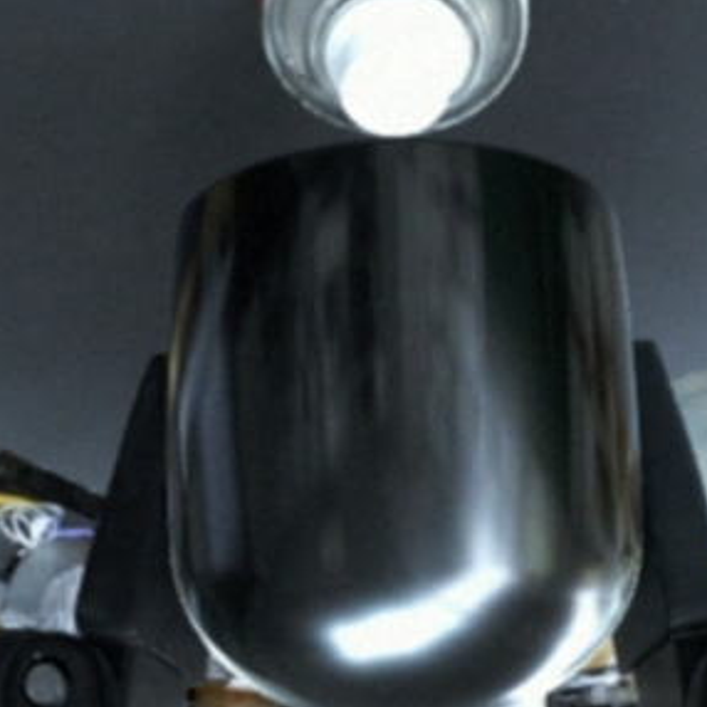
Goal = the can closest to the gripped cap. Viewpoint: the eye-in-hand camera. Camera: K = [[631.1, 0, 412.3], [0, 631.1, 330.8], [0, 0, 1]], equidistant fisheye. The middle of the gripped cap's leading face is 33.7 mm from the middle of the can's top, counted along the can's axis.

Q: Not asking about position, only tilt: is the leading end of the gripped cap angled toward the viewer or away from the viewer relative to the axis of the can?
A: toward
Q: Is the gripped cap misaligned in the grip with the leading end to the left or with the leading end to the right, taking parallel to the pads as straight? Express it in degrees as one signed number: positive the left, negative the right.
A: 1
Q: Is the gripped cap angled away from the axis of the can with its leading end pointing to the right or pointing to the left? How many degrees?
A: left, 2 degrees
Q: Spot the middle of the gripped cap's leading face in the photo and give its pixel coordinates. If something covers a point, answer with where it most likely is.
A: (396, 251)
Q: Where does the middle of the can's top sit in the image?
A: (394, 95)
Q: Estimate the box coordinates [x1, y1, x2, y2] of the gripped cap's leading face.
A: [174, 136, 616, 311]
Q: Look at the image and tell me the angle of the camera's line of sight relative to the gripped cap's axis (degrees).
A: 69 degrees
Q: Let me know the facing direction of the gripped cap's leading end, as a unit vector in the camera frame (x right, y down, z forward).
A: [-0.04, -0.97, 0.24]
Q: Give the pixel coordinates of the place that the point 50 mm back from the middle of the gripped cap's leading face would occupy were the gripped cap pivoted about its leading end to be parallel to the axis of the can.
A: (401, 698)
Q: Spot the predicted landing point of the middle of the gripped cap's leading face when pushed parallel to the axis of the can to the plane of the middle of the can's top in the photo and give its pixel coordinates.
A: (396, 100)
